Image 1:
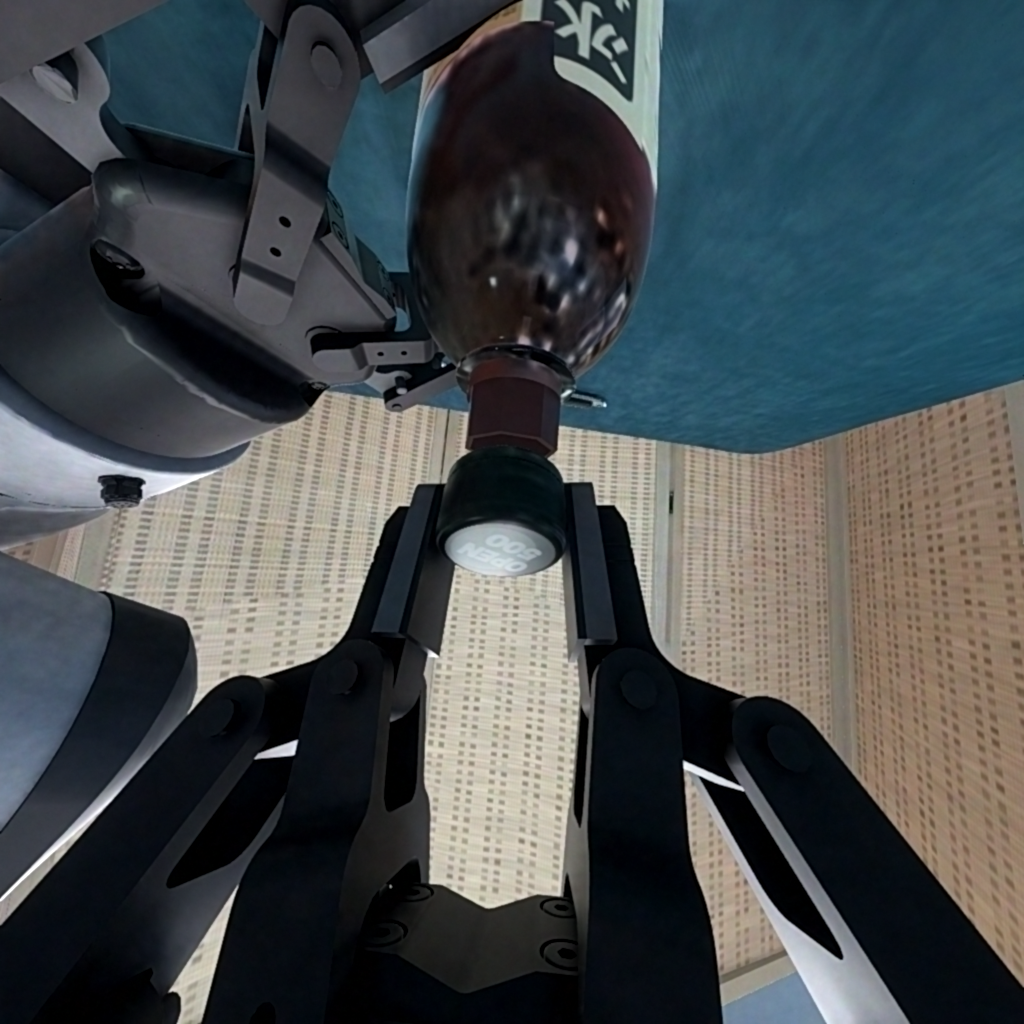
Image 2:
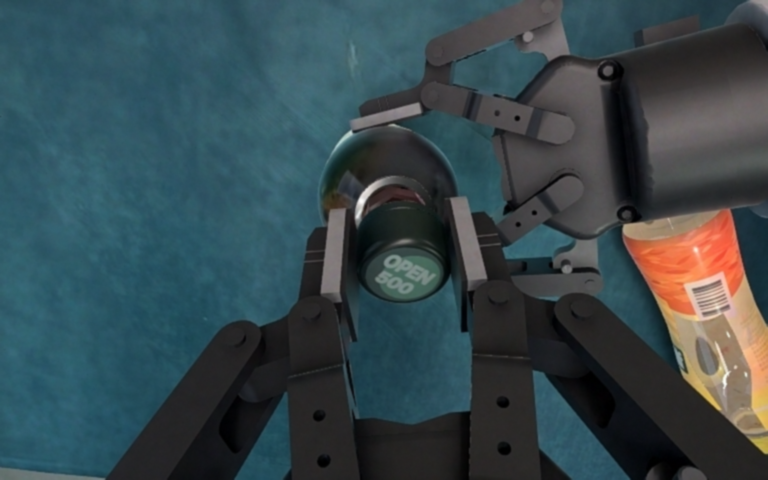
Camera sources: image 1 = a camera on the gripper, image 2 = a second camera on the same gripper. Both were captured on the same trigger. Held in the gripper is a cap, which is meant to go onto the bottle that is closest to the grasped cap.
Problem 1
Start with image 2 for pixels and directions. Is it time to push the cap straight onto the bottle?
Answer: Not yet. Tilt the cap's tail end 27° toward the top of the picture, pivoting on its leading end. Then guide it straight on.
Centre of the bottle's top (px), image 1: (510, 449)
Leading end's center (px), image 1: (505, 487)
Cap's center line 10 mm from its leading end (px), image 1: (503, 519)
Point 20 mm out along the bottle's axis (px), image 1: (503, 525)
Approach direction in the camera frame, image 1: [0.08, -0.99, 0.13]
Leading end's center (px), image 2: (401, 234)
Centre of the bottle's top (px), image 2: (397, 227)
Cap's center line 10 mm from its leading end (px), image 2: (402, 255)
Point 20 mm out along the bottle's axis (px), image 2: (402, 241)
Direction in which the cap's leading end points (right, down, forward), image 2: [-0.02, -0.68, 0.74]
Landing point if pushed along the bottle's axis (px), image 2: (398, 227)
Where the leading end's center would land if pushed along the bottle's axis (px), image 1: (508, 449)
